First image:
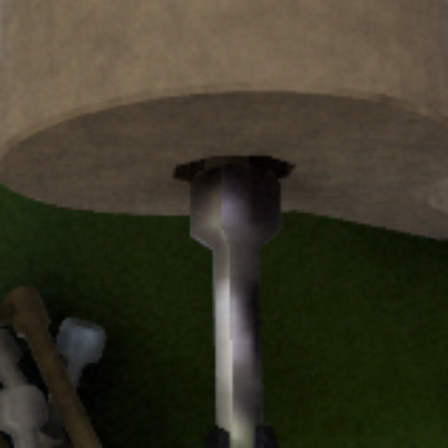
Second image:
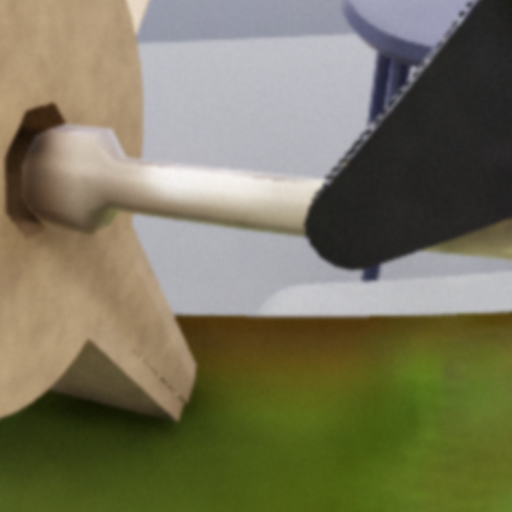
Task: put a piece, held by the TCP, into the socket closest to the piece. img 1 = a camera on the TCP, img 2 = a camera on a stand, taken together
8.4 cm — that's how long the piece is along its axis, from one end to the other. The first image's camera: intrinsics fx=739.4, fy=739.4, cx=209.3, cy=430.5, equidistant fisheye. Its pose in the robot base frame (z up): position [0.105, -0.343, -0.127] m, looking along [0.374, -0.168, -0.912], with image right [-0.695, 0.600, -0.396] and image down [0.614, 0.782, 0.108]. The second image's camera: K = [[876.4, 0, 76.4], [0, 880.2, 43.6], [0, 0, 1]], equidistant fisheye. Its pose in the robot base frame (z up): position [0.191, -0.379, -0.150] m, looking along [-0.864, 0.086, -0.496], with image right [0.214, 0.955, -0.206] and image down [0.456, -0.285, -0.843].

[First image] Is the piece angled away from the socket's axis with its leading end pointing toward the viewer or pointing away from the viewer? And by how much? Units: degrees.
1° away

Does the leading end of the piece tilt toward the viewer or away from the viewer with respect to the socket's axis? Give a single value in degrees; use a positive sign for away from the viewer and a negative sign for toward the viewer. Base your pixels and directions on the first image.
1

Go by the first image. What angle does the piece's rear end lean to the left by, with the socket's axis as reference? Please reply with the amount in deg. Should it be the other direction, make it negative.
1
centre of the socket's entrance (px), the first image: [233, 171]
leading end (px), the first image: [233, 174]
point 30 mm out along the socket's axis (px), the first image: [244, 425]
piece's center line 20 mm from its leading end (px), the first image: [238, 342]
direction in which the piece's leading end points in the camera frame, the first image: [-0.02, -1.00, -0.09]
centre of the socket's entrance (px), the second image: [40, 170]
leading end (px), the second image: [43, 173]
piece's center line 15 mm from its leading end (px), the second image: [172, 191]
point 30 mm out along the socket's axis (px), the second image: [316, 207]
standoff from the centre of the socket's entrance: 0.4 mm
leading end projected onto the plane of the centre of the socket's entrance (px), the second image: [40, 172]
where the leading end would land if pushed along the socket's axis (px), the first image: [233, 171]

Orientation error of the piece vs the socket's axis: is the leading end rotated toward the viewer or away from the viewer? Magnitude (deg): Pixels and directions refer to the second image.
1° away

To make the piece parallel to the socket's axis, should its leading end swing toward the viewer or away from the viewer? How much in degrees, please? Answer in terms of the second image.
1° toward
